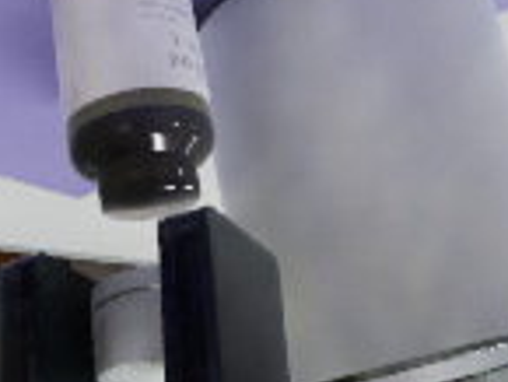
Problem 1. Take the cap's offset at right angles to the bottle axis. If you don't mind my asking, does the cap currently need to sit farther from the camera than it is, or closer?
farther

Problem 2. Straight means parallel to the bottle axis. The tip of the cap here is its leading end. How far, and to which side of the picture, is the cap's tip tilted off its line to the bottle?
5.5° to the right

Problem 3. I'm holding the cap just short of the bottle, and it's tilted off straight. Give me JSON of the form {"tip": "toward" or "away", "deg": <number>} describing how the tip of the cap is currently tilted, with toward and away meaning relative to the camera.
{"tip": "away", "deg": 8.8}

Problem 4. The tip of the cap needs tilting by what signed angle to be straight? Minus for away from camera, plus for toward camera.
+8.8°
